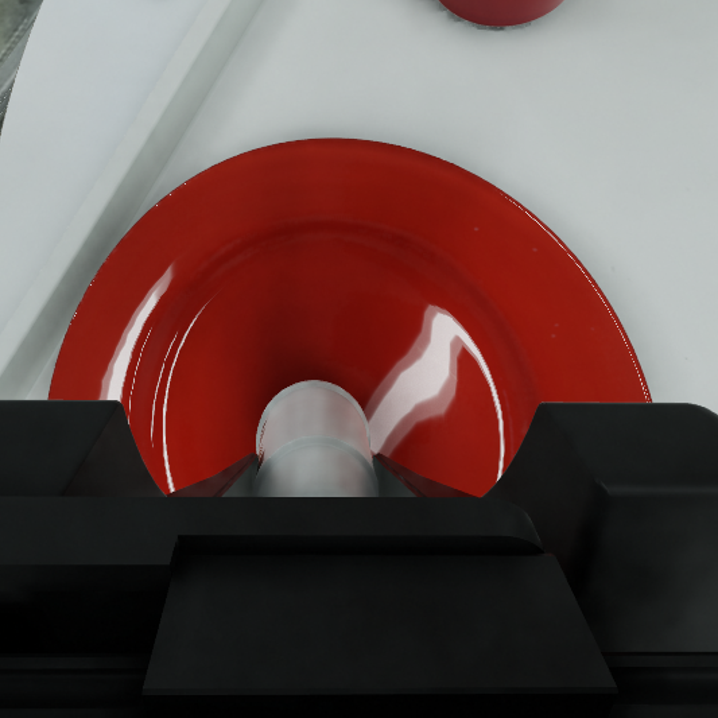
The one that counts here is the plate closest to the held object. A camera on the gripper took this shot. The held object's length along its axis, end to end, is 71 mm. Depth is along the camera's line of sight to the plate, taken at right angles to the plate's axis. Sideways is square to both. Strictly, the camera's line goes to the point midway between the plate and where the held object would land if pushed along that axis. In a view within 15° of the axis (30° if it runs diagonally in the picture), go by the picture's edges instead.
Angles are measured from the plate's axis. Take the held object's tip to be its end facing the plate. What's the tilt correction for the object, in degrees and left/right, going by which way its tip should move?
11.8° right

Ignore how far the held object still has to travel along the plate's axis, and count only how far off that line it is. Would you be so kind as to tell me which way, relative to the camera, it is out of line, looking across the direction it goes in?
Toward the camera

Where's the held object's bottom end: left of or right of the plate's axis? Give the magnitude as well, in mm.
left, 4 mm

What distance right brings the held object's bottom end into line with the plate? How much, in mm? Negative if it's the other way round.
4
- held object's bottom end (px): (313, 438)
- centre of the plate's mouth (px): (319, 447)
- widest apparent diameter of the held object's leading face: 120 px
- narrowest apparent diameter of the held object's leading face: 112 px
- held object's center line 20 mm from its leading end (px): (314, 461)
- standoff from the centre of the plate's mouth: 8 mm
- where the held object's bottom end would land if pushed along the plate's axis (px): (316, 432)
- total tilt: 11.9 degrees
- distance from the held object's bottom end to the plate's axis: 6 mm
